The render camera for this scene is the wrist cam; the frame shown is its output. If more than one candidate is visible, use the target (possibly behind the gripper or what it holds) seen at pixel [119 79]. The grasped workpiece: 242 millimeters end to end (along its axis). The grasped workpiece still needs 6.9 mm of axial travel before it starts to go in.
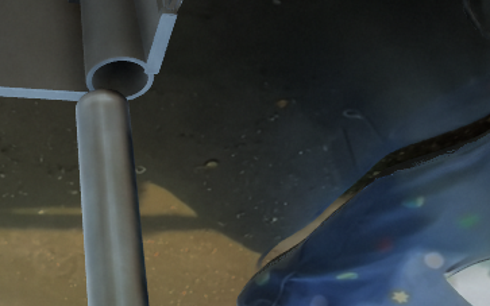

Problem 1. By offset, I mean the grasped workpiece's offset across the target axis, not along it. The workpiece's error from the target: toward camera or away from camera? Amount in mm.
Away from camera, 2.3 mm.
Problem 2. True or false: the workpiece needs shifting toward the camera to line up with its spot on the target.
True
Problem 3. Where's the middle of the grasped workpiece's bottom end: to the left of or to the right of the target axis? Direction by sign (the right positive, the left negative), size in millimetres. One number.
-5.3
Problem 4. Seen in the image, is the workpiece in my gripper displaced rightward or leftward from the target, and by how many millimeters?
Leftward, 5.3 mm
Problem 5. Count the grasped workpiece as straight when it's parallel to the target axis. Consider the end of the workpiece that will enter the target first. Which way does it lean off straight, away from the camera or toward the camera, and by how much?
Away from the camera, 4°
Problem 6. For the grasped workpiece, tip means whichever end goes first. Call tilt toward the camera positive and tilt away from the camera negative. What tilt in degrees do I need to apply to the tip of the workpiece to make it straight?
+4°
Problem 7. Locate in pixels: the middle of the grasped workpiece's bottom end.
(102,106)
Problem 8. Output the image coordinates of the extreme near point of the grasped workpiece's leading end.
(100,88)
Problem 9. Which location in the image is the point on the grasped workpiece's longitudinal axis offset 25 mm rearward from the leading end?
(108,179)
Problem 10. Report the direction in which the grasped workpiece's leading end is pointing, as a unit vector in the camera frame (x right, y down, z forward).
[-0.04, -0.81, 0.59]
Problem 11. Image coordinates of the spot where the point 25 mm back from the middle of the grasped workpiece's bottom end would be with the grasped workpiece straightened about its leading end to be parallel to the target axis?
(108,183)
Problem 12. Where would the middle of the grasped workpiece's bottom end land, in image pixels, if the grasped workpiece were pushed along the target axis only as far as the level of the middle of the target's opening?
(100,87)
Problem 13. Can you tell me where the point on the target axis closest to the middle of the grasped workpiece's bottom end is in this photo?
(121,99)
